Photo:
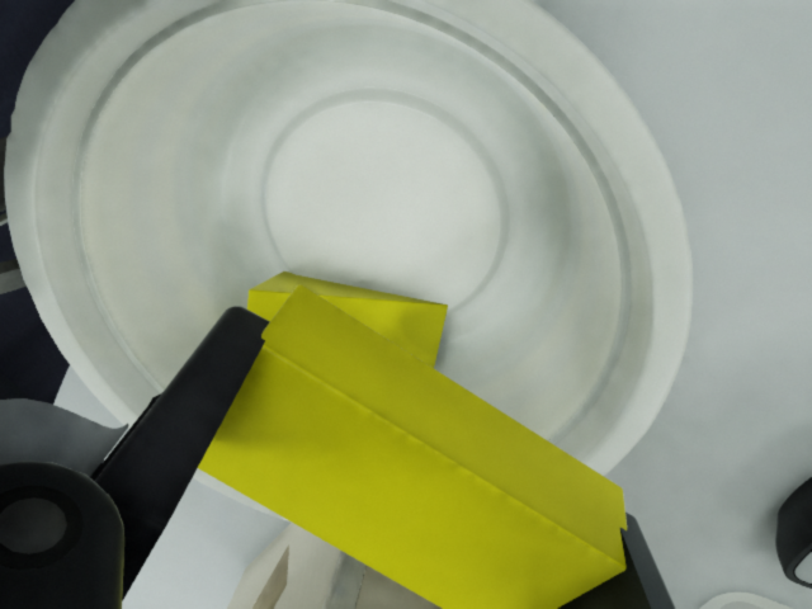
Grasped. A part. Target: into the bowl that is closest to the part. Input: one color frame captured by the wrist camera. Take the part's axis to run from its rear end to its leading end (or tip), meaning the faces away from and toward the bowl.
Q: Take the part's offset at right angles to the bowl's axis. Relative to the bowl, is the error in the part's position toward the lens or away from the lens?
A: Toward the lens
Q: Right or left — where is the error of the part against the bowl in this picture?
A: Right
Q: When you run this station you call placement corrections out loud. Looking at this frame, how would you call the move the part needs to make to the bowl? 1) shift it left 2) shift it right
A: 1
